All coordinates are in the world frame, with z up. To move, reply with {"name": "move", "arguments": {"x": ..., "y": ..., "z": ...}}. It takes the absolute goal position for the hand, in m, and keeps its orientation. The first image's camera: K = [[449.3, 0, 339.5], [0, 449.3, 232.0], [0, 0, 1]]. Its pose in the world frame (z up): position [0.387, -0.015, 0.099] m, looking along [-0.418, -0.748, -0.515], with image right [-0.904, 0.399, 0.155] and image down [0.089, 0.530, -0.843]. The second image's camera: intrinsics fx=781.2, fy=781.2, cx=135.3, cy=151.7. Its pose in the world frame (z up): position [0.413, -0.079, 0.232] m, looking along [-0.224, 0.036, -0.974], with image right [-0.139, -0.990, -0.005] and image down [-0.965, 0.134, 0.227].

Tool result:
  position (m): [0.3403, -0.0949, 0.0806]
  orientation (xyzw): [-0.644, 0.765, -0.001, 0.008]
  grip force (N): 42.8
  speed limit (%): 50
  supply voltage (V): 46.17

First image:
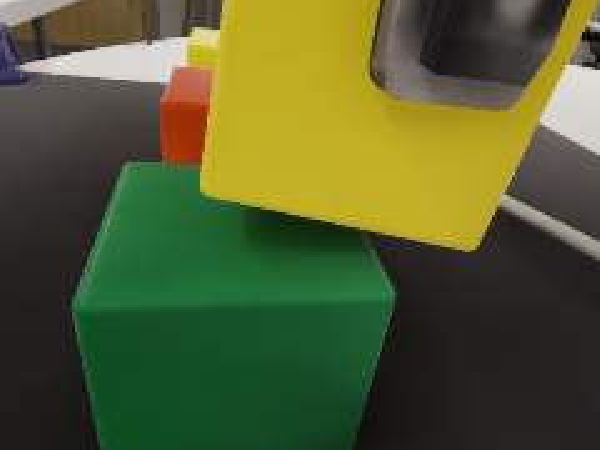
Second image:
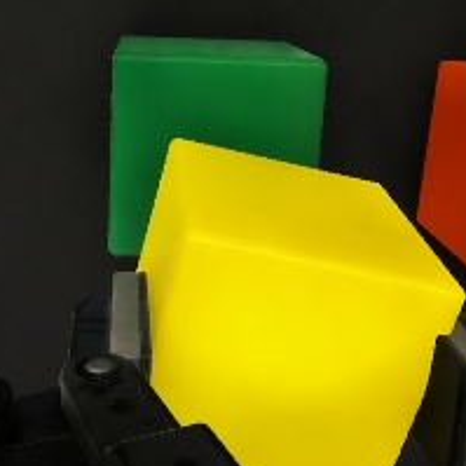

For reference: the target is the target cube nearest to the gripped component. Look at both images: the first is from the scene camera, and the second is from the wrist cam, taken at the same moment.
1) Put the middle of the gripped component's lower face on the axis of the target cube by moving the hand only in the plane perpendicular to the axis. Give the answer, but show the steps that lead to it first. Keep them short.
Now at [0.3403, -0.0949, 0.0806]
Move by [0.0219, 0.0046, 0.0000]
x: 0.3403 + 0.0219 = 0.3622
y: -0.0949 + 0.0046 = -0.0903
z: 0.0806 + 0.0000 = 0.0806
Final answer: {"name": "move", "arguments": {"x": 0.3622, "y": -0.0903, "z": 0.0806}}

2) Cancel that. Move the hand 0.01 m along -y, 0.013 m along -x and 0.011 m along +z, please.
{"name": "move", "arguments": {"x": 0.3273, "y": -0.1049, "z": 0.0916}}
